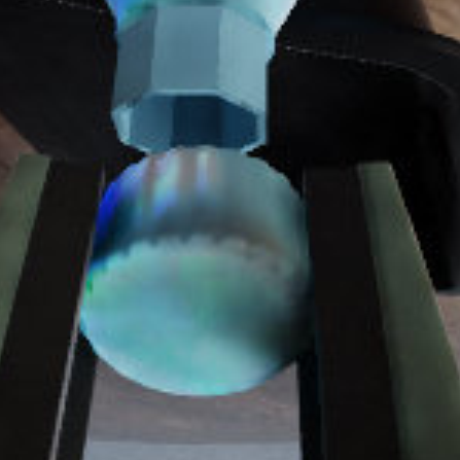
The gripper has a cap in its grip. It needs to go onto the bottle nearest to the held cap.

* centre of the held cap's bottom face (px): x=201, y=233
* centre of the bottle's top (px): x=190, y=128
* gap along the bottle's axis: 19.5 mm
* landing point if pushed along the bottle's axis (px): x=208, y=119
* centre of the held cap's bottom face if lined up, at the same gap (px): x=182, y=239
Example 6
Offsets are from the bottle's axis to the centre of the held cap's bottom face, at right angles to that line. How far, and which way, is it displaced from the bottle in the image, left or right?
2.8 mm right
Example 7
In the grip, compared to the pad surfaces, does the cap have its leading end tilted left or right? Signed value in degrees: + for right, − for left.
0.1
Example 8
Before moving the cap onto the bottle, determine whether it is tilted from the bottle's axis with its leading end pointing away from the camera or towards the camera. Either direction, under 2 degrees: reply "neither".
away
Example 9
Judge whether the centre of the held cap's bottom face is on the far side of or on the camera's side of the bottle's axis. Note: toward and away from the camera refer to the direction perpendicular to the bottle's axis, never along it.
camera's side
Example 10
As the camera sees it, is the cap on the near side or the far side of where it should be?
the near side
